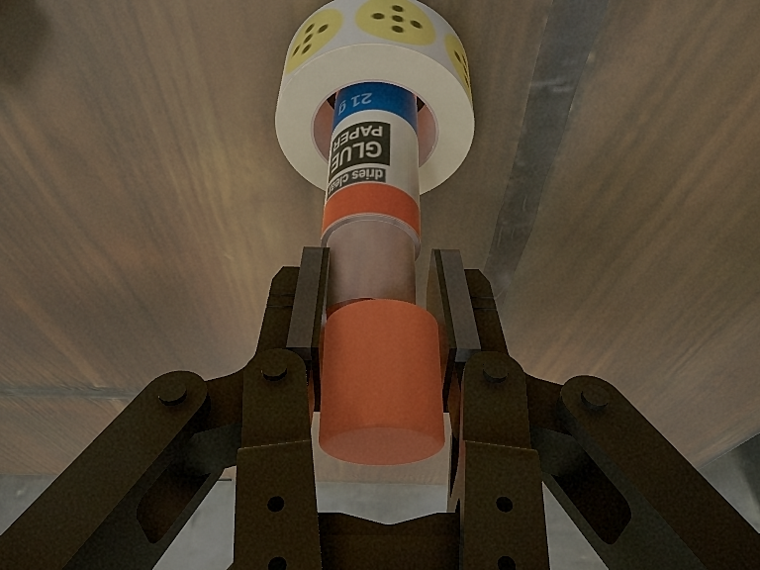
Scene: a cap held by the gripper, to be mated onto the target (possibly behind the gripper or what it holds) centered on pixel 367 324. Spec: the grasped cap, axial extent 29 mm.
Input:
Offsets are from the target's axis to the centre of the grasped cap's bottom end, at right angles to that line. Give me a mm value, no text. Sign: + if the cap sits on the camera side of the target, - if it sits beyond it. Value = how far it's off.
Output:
3.0
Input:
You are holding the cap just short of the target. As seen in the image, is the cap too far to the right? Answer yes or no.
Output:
Yes
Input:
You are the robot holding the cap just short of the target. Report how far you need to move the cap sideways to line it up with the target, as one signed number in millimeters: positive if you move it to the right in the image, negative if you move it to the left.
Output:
-3.3 mm
